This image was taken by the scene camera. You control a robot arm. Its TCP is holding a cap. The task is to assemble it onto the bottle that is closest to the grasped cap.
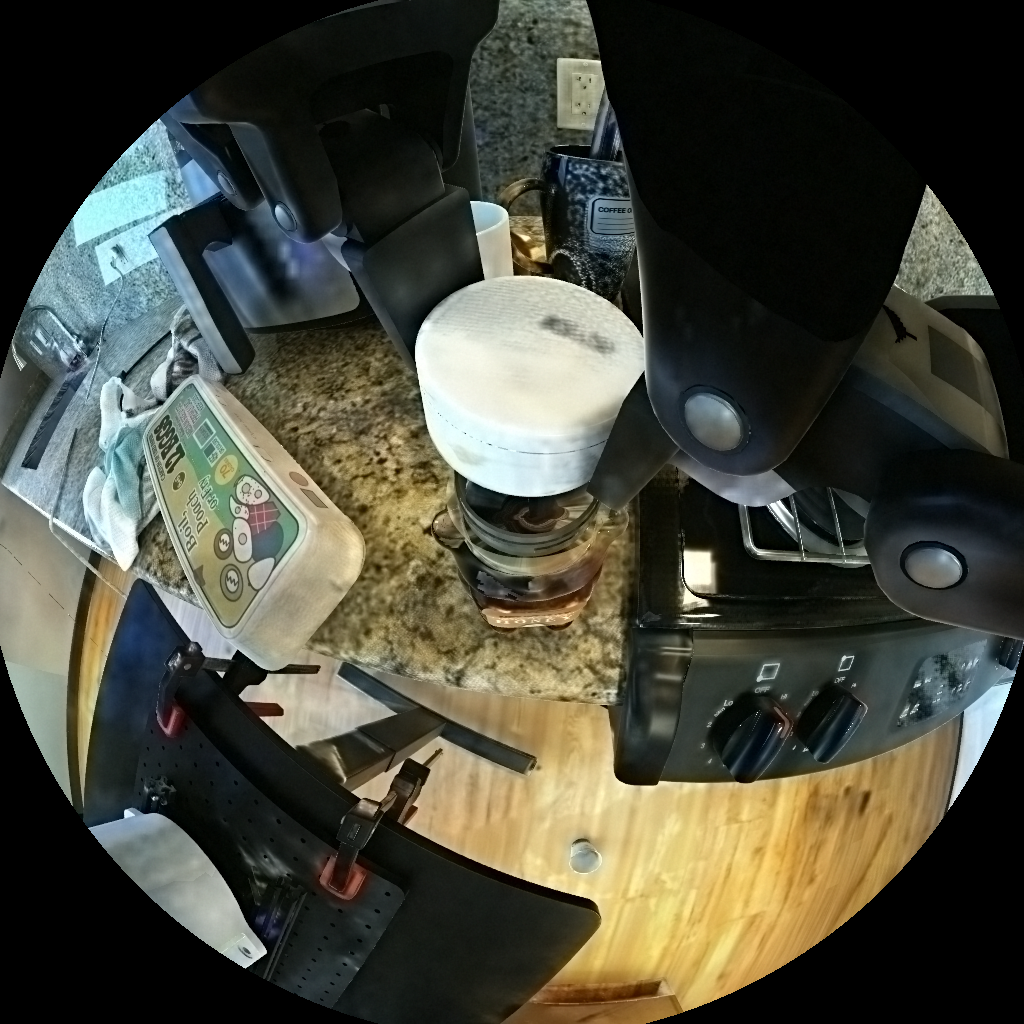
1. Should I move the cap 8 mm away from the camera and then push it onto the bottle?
No. That move goes the wrong way. Swing the cap's back end 6 deg left and 3 deg away from the camera, pivoting on its leading end. Shift the cap 8 mm towards the camera. Then guide it straight on.
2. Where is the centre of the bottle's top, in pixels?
(529, 466)
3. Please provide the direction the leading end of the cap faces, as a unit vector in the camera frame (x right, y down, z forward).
[-0.06, 0.35, 0.93]
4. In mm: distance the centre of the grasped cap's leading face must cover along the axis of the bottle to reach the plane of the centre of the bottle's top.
11 mm
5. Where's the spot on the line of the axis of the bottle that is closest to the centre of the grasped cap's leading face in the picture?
(528, 436)
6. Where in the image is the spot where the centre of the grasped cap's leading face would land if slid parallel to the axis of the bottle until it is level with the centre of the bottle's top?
(527, 436)
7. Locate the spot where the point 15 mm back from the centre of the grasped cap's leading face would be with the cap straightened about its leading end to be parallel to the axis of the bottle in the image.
(525, 350)
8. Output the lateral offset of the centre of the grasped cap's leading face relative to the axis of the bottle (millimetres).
8 mm
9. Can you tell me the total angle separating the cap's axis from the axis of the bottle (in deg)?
7 deg
